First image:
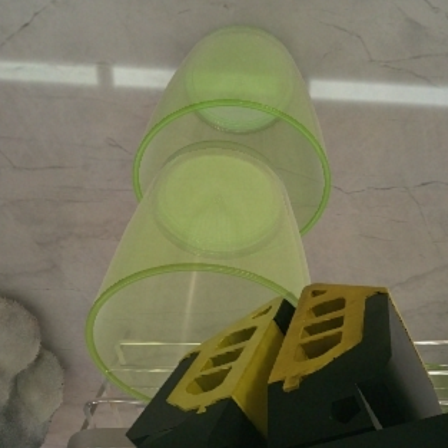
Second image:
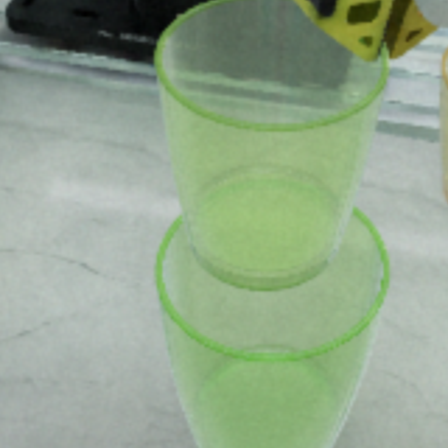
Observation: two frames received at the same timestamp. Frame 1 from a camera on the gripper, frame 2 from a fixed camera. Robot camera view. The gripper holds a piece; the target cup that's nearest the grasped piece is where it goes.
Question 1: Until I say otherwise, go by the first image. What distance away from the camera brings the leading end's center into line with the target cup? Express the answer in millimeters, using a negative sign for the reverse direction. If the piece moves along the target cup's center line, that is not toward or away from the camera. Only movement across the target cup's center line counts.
3.3
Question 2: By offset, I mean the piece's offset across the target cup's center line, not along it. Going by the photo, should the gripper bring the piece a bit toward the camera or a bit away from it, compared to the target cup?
A bit away from the camera, 3.3 mm.
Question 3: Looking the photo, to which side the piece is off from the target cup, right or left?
Left
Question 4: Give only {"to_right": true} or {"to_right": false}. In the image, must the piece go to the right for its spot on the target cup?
{"to_right": true}
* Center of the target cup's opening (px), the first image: (231, 188)
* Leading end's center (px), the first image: (219, 194)
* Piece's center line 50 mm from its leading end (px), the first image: (210, 283)
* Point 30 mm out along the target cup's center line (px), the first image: (227, 237)
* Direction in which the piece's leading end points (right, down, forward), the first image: [0.05, -0.67, 0.74]
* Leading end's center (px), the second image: (265, 235)
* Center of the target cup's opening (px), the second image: (274, 261)
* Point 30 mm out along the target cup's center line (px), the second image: (277, 200)
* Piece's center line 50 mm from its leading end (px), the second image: (270, 125)
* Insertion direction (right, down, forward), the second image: [-0.09, 0.83, 0.55]
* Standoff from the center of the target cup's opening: 8.7 mm
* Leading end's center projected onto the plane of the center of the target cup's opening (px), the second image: (264, 252)
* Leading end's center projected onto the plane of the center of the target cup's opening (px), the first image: (221, 181)
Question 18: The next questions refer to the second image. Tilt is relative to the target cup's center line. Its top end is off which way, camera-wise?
Away from the camera.
